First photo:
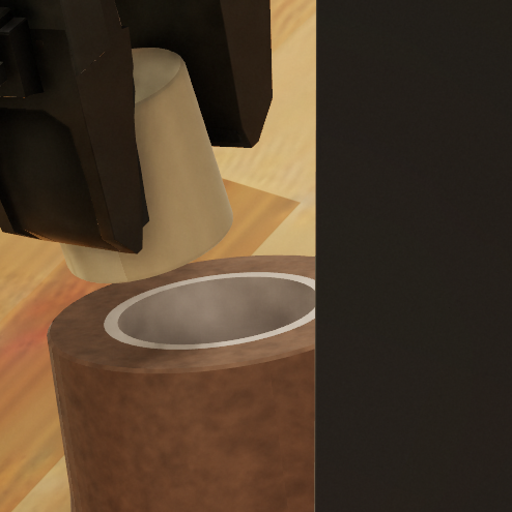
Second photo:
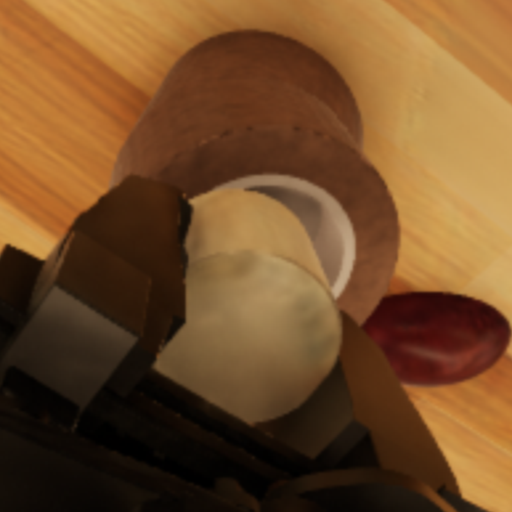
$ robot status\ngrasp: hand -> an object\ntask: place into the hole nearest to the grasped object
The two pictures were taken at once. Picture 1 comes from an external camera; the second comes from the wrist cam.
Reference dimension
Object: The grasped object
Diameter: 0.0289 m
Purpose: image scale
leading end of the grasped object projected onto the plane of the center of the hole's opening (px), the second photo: (218, 222)
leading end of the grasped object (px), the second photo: (231, 265)
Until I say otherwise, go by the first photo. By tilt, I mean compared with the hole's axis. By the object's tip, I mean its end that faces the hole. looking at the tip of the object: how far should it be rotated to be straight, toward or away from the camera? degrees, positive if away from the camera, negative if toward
-6°
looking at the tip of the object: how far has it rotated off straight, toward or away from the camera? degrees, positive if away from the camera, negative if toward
+6°
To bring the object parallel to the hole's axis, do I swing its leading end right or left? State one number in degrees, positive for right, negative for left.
-9
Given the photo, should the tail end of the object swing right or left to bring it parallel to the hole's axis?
right
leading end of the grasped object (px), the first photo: (151, 243)
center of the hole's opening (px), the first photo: (218, 309)
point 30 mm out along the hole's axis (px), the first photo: (195, 141)
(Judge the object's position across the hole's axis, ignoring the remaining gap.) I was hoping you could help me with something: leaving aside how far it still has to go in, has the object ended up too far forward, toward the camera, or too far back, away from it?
forward
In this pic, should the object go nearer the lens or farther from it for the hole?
Farther
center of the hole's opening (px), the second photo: (260, 262)
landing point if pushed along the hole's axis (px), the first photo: (164, 333)
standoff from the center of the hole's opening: 16.0 mm
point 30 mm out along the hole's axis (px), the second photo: (293, 353)
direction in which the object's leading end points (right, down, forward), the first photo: [0.28, 0.86, 0.42]
